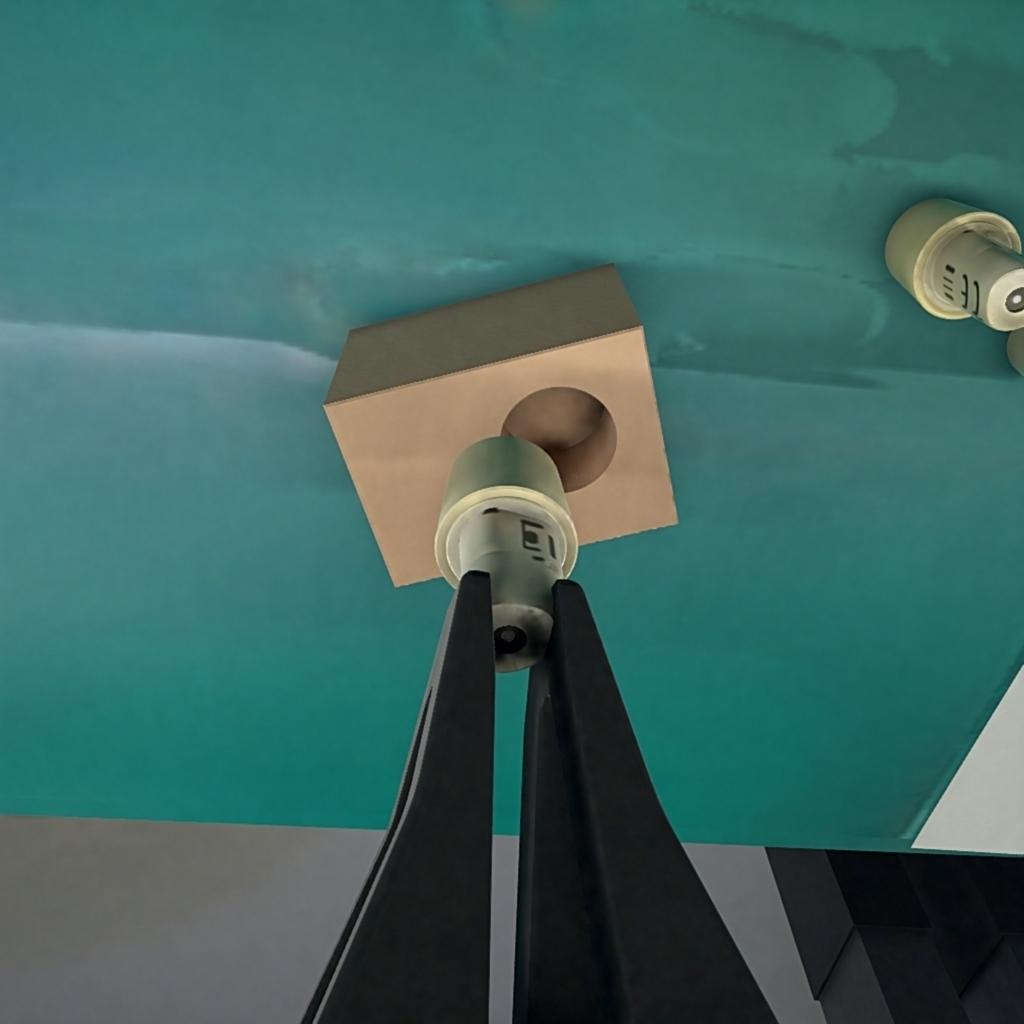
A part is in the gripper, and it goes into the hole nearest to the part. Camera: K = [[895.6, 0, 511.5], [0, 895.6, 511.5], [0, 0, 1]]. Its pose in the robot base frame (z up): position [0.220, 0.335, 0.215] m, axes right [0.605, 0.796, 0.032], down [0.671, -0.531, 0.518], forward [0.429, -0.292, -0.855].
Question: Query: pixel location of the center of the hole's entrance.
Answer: (558, 441)

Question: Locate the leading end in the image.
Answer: (503, 486)

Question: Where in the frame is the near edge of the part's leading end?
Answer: (496, 435)

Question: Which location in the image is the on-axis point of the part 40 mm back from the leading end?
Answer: (510, 635)

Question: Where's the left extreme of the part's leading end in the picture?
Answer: (445, 493)

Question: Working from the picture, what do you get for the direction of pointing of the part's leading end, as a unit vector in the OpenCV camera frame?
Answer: [-0.03, -0.53, 0.85]

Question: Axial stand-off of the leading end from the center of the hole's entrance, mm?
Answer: 25.5 mm

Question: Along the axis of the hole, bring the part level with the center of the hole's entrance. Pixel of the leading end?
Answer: (500, 422)

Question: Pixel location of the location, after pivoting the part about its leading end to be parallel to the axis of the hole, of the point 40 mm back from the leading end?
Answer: (510, 632)

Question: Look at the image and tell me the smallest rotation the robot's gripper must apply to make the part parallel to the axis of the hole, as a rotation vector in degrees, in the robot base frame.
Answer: [0, 0, 0]

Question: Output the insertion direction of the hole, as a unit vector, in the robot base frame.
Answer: [0.00, 0.00, -1.00]

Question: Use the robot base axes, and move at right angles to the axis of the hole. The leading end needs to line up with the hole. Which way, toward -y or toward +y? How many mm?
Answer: +y, 6.6 mm

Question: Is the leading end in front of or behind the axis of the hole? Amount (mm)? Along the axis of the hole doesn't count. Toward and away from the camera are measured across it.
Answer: in front, 5.6 mm

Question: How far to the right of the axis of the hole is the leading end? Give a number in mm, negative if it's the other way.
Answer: -11.1
